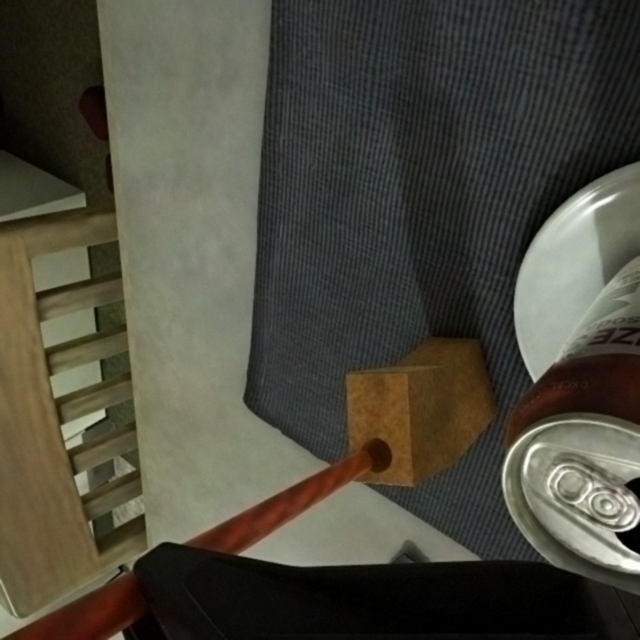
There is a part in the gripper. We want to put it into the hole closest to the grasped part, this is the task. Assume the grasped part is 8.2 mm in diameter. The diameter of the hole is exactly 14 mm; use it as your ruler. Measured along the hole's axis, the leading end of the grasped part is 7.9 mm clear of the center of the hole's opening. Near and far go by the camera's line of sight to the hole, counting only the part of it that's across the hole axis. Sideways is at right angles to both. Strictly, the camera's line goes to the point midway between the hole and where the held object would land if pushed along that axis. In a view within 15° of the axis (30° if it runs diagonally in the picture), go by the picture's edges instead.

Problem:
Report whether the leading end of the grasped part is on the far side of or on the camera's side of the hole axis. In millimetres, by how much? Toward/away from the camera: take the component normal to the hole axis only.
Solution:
2.3 mm to the far side
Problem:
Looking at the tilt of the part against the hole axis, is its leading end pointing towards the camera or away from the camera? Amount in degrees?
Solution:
9° away
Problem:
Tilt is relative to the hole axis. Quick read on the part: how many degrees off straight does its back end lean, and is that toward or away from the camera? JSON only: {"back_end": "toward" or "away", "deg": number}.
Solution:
{"back_end": "toward", "deg": 9}
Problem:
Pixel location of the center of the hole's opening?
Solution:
(376, 455)
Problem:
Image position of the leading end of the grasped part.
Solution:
(362, 461)
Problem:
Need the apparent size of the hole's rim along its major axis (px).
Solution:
35
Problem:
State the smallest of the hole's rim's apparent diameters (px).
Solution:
31
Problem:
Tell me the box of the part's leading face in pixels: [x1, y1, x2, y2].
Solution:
[353, 450, 373, 471]
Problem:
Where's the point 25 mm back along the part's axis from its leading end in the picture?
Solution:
(343, 472)
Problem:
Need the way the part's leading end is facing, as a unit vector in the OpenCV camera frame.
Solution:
[0.35, 0.04, 0.94]
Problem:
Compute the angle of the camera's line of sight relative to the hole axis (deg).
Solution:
27
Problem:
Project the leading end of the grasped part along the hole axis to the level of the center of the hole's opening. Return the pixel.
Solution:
(371, 457)
